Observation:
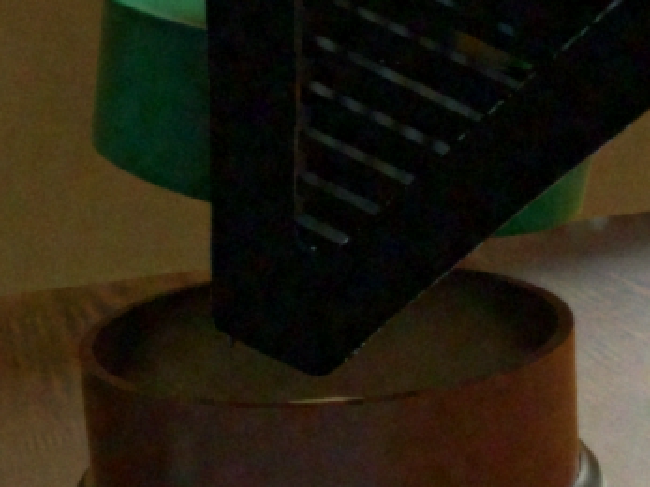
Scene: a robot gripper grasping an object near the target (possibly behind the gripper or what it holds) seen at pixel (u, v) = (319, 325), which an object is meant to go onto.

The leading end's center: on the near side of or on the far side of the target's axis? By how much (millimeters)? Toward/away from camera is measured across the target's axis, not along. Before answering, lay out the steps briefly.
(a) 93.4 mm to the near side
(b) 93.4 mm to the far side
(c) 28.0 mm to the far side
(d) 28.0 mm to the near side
Leading end at (331, 163), target at (319, 325)
Gap along the axis ≈ 14.5 mm
Pushed straight on, it lands at (338, 266)
Its miss has a component of 57.1 px to the far side
Scale that way ≈ 2.04 px/mm
Offset = 57.1 / 2.04 = 28.0 mm
Answer: c
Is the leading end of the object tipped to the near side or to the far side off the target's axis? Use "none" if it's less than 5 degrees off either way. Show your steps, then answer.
If it were straight, the object would be seen about 79° from end-on
It's seen about 77° from end-on
Its tail end leans 79 - 77 = 2° to the near side, so its leading end points to the far side
Answer: none
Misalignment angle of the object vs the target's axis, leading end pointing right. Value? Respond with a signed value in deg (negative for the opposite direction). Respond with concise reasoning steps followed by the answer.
Leading end at (331, 163)
10 mm back along its center line: (343, 91)
If it were straight, that would be at (326, 90)
The difference has a component of 16.5 px right
At about 7.54 px/mm, that's 16.5 / 7.54 = 2.2 mm
Its tail end leans asin(2.2 / 10) = 13° that way, so its leading end points left
Answer: -13
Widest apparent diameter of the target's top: 498 px
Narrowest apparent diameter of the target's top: 142 px
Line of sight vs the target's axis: 74 degrees
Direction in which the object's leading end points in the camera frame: [-0.11, 0.95, 0.31]
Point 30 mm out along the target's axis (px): (301, 78)
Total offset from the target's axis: 28.1 mm
